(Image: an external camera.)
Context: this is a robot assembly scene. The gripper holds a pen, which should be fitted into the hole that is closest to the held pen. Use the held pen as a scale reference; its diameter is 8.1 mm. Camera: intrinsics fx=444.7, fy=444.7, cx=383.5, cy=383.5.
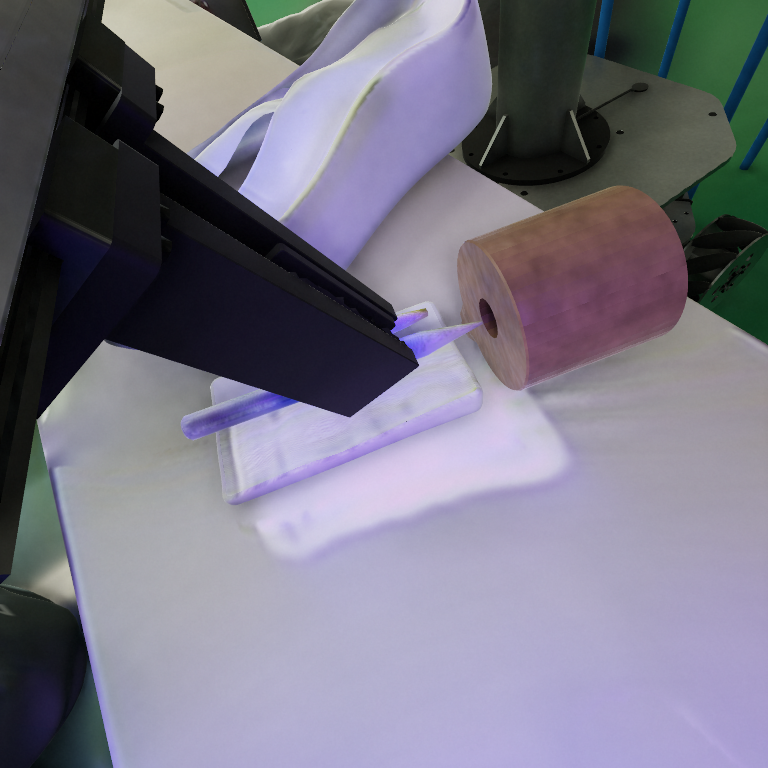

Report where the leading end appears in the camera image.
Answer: (482, 322)
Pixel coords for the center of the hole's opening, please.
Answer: (488, 318)
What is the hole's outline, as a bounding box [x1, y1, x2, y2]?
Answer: [479, 298, 497, 338]
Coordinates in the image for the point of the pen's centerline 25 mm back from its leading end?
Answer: (408, 348)
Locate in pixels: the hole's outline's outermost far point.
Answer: (482, 320)
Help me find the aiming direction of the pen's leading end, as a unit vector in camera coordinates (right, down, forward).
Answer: [0.94, -0.34, 0.02]
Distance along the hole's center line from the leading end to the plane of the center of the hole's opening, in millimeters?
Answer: 1.7 mm
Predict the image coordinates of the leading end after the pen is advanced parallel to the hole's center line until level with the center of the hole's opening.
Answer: (487, 320)
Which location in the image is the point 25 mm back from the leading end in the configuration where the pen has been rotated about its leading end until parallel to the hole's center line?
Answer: (409, 350)
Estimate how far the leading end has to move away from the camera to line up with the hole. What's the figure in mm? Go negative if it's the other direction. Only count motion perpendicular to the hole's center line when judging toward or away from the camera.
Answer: -1.8
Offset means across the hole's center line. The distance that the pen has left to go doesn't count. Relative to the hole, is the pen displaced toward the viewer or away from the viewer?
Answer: Away from the viewer
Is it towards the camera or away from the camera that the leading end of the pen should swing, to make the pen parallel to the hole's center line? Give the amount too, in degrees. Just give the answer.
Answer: 0 degrees
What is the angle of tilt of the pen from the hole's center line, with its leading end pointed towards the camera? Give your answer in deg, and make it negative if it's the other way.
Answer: 0
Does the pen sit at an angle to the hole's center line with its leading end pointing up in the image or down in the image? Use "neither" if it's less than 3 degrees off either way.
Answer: neither
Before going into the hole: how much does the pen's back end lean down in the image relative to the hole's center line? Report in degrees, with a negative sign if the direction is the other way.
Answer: -1
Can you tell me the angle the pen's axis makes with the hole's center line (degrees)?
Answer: 1
